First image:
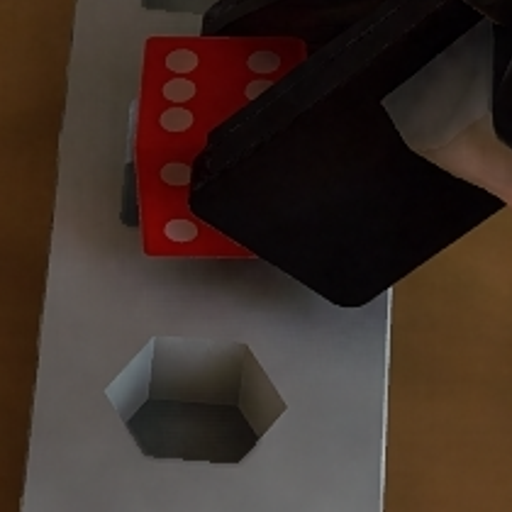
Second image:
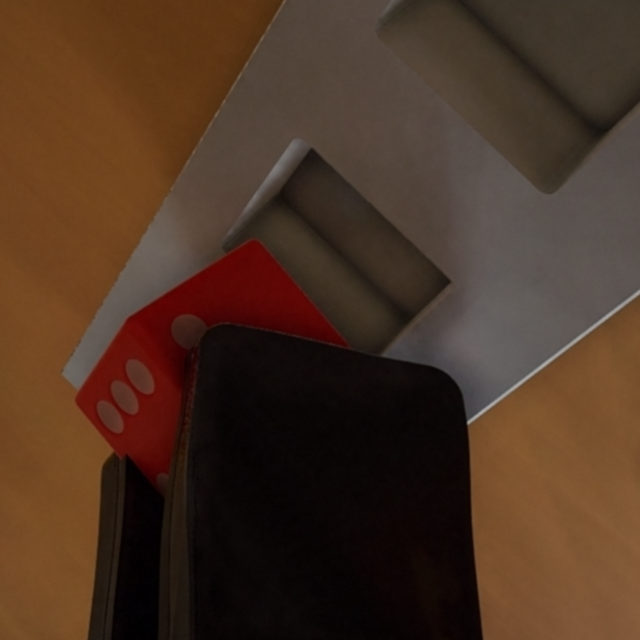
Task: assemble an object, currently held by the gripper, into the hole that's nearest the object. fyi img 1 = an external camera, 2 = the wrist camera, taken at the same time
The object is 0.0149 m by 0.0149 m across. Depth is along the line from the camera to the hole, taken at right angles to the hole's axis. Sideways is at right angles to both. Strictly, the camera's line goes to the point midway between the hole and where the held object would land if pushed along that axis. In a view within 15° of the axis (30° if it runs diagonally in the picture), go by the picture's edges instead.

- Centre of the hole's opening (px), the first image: [213, 168]
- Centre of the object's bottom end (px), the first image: [227, 202]
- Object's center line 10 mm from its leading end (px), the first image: [222, 127]
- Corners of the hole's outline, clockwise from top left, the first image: [131, 97], [305, 113], [297, 241], [119, 225]
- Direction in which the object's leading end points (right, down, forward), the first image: [-0.01, 0.71, 0.70]
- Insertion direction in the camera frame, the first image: [-0.14, 0.70, 0.70]
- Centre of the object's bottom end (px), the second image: [279, 343]
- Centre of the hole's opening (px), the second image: [329, 264]
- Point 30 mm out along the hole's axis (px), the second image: [86, 502]
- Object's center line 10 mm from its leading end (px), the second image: [198, 403]
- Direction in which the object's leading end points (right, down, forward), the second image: [0.64, -0.48, 0.60]
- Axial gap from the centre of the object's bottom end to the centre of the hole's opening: 3.6 mm
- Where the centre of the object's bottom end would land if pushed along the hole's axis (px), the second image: [303, 320]
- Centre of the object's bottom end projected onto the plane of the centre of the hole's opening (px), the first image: [224, 228]

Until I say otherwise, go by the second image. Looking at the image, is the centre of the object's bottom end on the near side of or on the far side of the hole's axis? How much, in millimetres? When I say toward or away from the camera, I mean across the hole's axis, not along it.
Far side, 7.5 mm

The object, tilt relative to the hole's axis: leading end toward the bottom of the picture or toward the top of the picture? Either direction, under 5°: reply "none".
Down

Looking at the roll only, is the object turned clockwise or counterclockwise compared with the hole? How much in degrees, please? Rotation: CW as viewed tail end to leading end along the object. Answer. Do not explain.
0°
